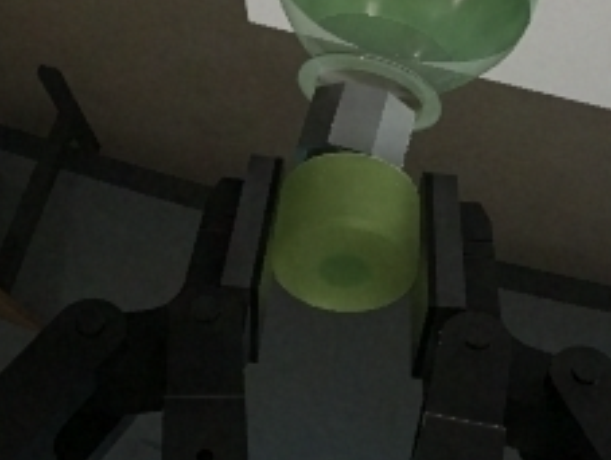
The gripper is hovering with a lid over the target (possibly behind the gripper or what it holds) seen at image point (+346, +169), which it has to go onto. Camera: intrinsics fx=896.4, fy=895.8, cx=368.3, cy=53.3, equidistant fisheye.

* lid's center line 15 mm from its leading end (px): [344, 259]
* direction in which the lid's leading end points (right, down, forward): [0.04, -0.60, 0.80]
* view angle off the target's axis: 68°
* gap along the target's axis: 8.3 mm
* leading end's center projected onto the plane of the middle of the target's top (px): [359, 168]
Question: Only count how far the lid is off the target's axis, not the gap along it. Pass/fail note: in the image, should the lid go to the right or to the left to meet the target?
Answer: To the left
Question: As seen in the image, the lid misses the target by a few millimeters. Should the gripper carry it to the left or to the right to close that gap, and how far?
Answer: To the left, 2.4 mm
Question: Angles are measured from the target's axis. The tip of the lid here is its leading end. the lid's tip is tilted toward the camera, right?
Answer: no
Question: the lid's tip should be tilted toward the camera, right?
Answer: yes
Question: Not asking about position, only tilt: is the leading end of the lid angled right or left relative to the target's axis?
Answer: left
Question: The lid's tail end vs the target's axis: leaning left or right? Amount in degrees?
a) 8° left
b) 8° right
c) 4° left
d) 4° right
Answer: b
